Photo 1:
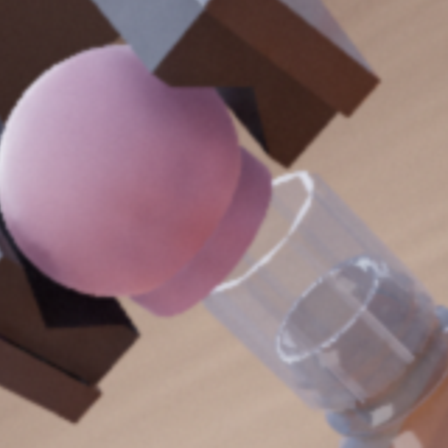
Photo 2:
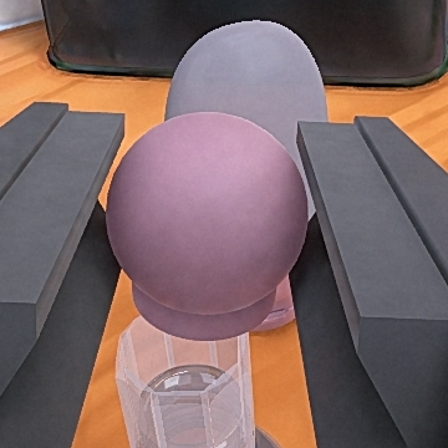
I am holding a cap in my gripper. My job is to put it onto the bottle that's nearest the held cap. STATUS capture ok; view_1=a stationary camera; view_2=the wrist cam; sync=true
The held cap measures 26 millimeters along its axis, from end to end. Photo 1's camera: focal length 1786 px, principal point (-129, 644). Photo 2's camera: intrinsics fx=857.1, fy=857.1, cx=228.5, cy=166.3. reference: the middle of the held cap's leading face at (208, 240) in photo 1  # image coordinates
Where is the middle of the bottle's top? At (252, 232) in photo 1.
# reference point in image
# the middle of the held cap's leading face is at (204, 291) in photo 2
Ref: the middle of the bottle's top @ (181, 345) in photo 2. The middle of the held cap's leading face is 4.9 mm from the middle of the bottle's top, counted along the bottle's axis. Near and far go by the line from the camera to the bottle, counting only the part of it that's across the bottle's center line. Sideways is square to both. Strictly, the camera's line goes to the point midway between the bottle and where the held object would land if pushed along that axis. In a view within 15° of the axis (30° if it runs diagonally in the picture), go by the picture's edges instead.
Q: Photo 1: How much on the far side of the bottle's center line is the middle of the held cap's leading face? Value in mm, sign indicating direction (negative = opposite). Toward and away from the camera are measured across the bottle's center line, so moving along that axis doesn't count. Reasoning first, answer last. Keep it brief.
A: Photo 1: leading end at (208, 240), bottle at (252, 232)
Photo 2: leading end at (204, 291), bottle at (181, 345)
Let g be the gap along the axis, d the offset away from photo 1's camera, and s the offset downward in photo 1
s ≈ 3.8 mm
In photo 1 it looks 2.8 mm out along the axis: 0.93 g + 0.38 d = 2.8
In photo 2 it looks 6.6 mm out along the axis: 0.66 g - 0.75 d - 0.02 s = 6.6
Solving: g = 4.9 mm, d = -4.6 mm
Answer: -4.6
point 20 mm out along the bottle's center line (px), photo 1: (128, 109)
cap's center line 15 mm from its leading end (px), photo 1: (103, 162)
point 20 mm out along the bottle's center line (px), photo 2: (166, 233)
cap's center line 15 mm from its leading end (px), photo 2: (207, 199)
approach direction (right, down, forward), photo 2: [0.06, 0.79, 0.60]
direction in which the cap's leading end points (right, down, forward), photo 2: [-0.05, 0.84, 0.54]
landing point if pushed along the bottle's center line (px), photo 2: (206, 316)
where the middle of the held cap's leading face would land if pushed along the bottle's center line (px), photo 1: (238, 270)

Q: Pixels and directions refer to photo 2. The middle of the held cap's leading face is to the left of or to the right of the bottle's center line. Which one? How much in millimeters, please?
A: 3.8 mm right
